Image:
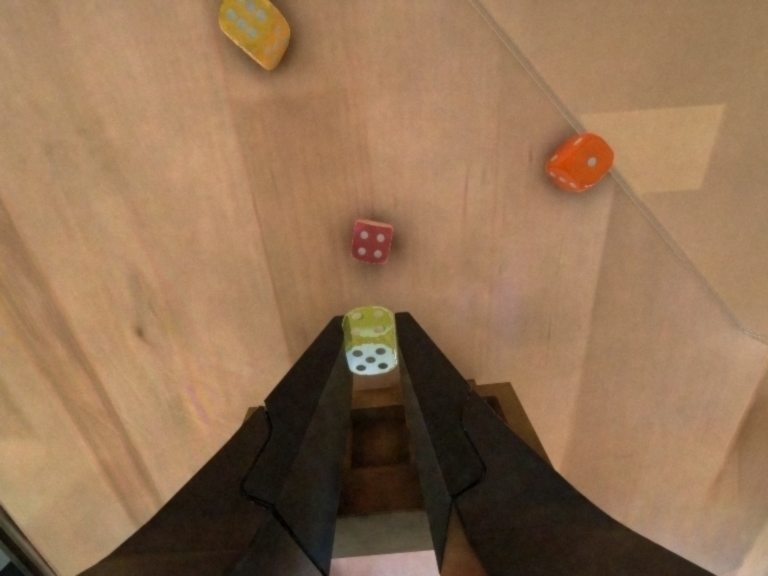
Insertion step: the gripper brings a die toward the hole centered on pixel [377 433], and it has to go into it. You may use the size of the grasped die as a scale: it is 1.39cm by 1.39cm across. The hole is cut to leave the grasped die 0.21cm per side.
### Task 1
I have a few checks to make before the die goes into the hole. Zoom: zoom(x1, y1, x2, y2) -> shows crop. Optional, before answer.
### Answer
zoom(260, 280, 500, 520)
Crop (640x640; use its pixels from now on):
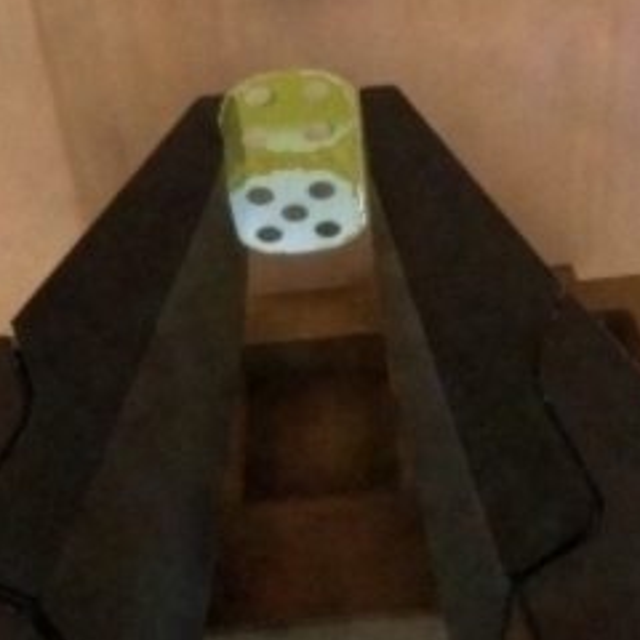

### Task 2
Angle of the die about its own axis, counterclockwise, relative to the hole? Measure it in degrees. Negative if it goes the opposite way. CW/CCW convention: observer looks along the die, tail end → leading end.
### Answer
-1

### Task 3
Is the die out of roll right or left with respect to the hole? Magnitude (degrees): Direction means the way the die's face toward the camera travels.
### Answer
1 degree left

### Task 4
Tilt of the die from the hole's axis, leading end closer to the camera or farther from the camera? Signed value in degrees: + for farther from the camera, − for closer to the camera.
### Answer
4

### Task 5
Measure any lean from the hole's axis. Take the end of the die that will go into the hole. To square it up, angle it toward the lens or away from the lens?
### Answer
Toward the lens

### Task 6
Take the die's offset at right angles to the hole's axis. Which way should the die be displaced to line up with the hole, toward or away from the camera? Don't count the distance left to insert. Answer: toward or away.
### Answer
toward

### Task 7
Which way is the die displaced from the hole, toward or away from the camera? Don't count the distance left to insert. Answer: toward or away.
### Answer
away
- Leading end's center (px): (303, 202)
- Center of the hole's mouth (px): (312, 410)
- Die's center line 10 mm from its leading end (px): (291, 140)
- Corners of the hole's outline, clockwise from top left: (237, 345), (384, 331), (402, 489), (225, 505)
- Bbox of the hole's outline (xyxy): [225, 331, 402, 505]
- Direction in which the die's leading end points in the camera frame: [0.10, 0.79, 0.60]
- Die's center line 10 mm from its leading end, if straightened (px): (291, 134)
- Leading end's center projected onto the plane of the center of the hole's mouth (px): (321, 311)
